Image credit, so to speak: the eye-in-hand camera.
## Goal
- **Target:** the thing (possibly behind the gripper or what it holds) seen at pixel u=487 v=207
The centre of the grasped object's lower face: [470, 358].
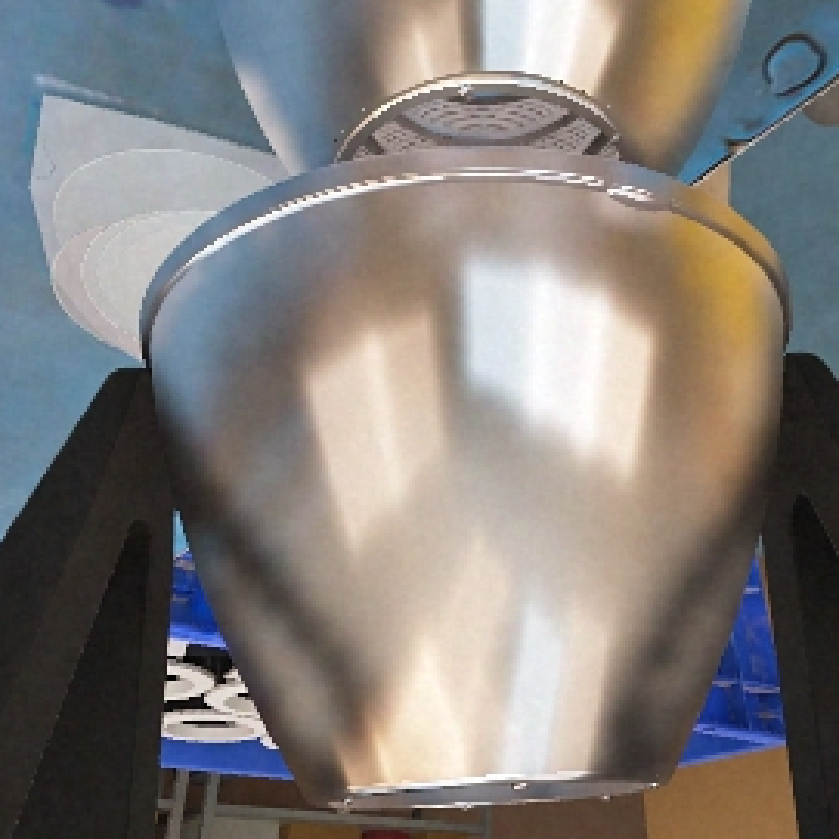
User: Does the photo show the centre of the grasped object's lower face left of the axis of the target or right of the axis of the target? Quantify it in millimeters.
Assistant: Left, 1.9 mm
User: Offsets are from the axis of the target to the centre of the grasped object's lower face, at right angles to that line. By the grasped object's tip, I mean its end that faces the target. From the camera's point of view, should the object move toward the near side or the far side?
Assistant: Toward the near side.
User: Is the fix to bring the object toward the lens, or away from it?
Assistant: Toward the lens, 20.1 mm.
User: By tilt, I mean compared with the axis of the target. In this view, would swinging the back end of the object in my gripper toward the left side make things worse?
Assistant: No
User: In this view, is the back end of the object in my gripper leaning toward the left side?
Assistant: No
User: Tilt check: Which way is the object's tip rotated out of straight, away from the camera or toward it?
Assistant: The tip is rotated 5° toward the camera.
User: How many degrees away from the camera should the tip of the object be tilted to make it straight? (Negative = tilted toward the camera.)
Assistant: 5°
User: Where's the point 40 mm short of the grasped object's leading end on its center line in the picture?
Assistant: [487, 737]
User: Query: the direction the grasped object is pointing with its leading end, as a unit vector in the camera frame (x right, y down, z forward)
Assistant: [-0.05, -0.86, 0.50]
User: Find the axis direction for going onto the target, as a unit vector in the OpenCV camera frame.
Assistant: [-0.02, -0.82, 0.57]
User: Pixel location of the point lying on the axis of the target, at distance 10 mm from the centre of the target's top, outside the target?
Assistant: [488, 286]
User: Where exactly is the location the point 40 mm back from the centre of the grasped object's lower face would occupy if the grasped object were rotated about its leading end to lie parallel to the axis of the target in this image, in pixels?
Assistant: [471, 732]
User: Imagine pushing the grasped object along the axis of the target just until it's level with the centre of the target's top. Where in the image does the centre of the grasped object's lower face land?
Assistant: [470, 325]
